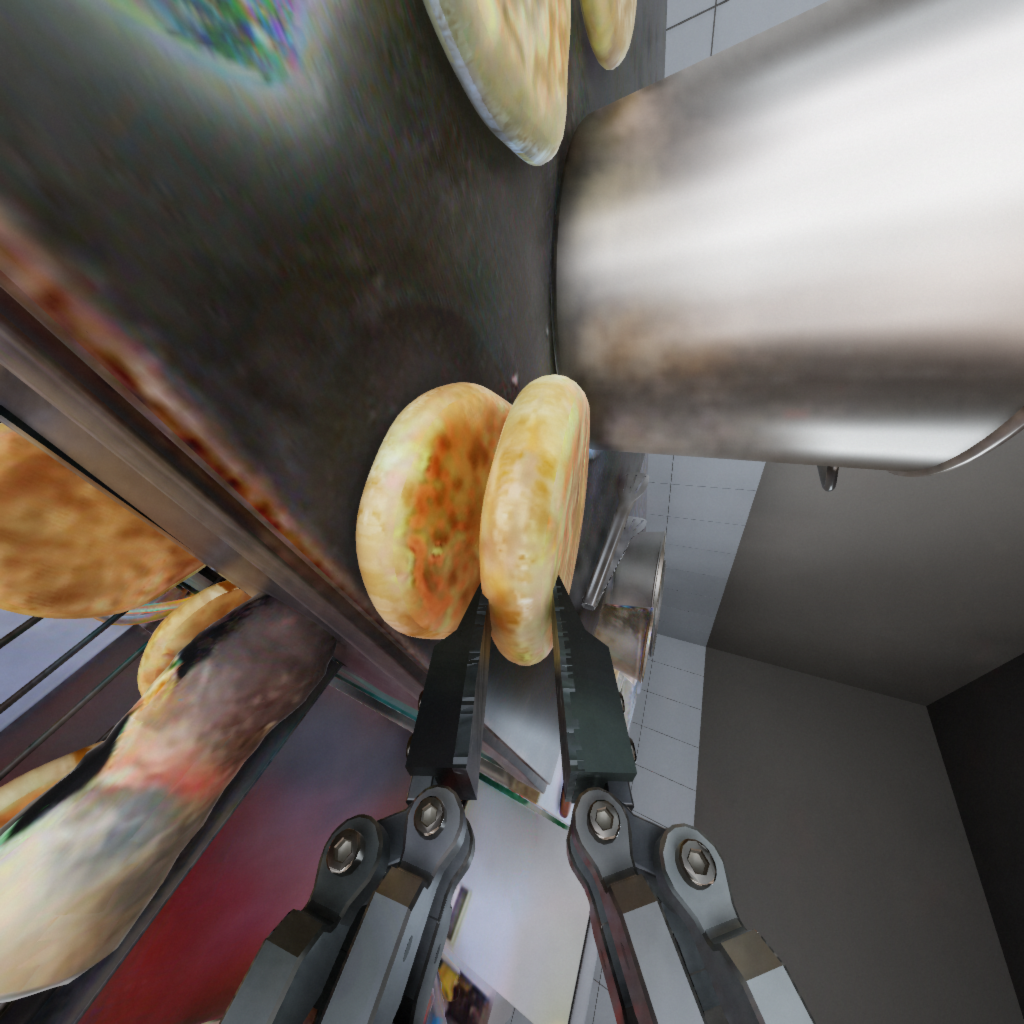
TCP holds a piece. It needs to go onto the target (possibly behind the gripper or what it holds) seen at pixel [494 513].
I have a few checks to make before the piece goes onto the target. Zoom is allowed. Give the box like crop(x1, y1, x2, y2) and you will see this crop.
crop(320, 330, 730, 740)
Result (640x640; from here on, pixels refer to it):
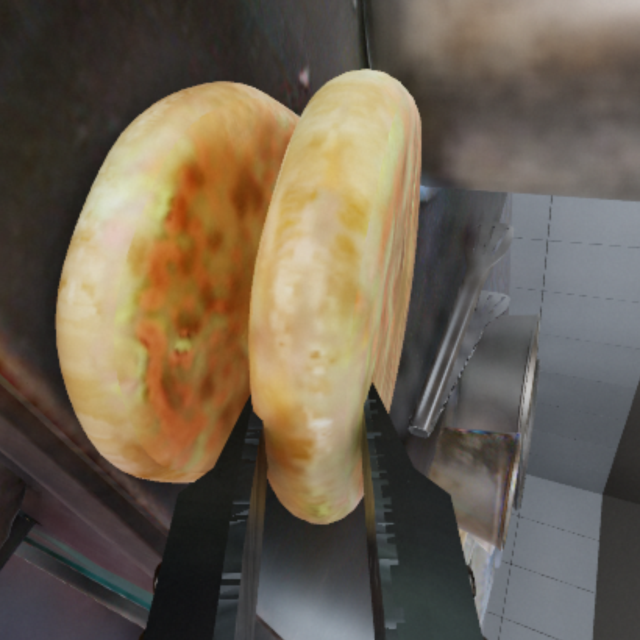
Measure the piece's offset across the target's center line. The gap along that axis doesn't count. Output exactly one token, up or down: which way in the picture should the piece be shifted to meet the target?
down
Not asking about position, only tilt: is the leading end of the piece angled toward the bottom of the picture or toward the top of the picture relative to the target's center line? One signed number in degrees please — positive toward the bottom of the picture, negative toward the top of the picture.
1
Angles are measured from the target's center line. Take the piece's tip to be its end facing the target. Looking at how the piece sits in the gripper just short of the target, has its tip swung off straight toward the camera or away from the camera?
Its tip has swung 12° toward the camera.
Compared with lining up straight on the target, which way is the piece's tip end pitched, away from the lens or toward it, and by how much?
Toward the lens, 12°
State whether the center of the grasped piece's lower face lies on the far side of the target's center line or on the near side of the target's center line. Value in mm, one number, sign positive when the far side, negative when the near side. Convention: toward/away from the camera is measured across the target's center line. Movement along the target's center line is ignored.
1.2
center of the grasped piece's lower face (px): [314, 286]
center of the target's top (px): [272, 286]
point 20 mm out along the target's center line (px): [333, 295]
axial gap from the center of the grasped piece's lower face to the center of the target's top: 13.1 mm
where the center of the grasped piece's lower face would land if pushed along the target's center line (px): [275, 280]
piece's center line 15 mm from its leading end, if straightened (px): [363, 293]
